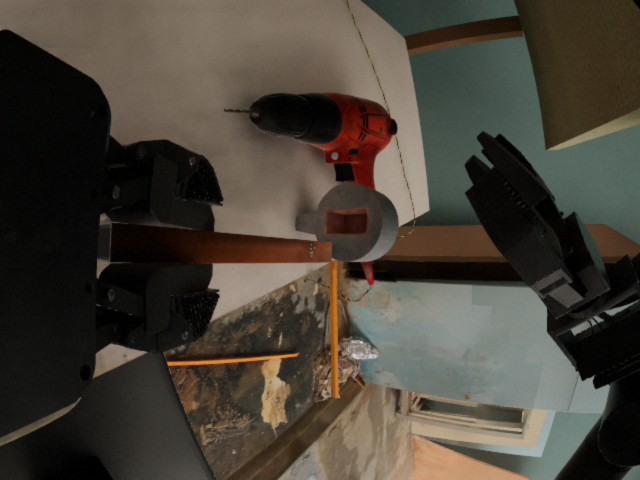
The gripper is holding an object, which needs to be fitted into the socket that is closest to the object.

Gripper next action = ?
Swing the object's tail end 2.9° away from the viewer, pivoting on its leading end. Shift the object 32 mm toward the top of the picture and 16 mm toward the viewer. Then guide it straight in.

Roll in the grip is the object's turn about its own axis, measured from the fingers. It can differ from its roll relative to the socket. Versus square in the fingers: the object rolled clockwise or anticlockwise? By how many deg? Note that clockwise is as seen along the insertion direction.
0.4° anticlockwise

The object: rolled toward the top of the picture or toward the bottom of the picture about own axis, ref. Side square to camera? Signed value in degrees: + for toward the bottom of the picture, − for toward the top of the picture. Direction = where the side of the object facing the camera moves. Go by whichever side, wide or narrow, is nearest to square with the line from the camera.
-0.4

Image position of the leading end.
[313, 252]

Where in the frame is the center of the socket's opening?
[346, 221]

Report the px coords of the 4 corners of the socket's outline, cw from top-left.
[327, 210], [367, 208], [366, 233], [326, 233]

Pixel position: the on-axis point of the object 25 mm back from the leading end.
[297, 251]

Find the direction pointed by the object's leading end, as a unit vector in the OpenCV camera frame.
[0.54, 0.05, 0.84]

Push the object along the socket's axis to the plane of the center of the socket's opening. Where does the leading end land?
[329, 252]

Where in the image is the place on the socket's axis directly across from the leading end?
[331, 218]

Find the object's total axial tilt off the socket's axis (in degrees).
3.0
